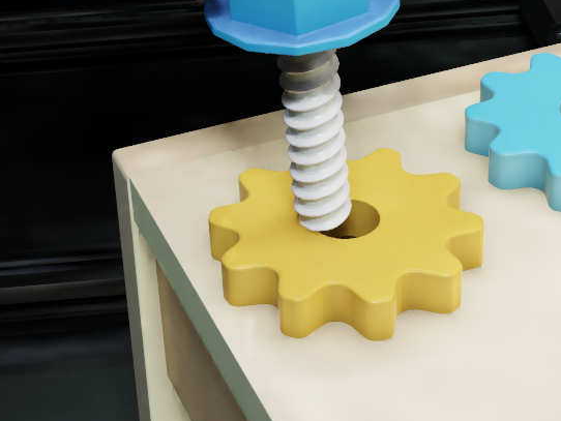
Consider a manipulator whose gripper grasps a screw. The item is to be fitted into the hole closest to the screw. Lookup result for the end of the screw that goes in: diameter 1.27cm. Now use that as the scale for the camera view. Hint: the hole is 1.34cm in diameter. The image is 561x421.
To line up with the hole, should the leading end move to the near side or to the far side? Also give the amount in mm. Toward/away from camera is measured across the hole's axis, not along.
far side, 0.6 mm
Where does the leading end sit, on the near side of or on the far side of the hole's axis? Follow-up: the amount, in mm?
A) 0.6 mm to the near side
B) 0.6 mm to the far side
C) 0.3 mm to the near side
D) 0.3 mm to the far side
A
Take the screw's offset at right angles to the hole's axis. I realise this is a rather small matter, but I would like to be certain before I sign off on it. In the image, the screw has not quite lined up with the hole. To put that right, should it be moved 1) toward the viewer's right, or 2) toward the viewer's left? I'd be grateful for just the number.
1
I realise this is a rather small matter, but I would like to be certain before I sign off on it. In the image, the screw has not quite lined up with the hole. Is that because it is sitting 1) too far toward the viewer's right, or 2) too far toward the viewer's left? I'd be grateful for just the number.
2
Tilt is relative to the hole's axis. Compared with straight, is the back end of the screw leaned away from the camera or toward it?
Toward the camera
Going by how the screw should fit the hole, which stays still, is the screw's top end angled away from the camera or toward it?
The top end is angled 2 degrees toward the camera.
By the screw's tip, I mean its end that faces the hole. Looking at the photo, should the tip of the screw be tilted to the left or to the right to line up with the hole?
To the left.
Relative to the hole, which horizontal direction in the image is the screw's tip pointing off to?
Right
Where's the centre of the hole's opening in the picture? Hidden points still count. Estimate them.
[345, 218]
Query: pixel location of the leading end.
[324, 216]
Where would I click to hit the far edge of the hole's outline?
[344, 198]
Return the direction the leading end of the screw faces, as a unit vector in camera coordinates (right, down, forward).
[0.09, 0.82, 0.57]
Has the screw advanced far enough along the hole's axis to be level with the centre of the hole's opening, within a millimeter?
yes
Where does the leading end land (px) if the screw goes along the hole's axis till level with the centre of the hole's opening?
[324, 220]
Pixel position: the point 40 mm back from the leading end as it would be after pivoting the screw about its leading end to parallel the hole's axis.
[318, 35]
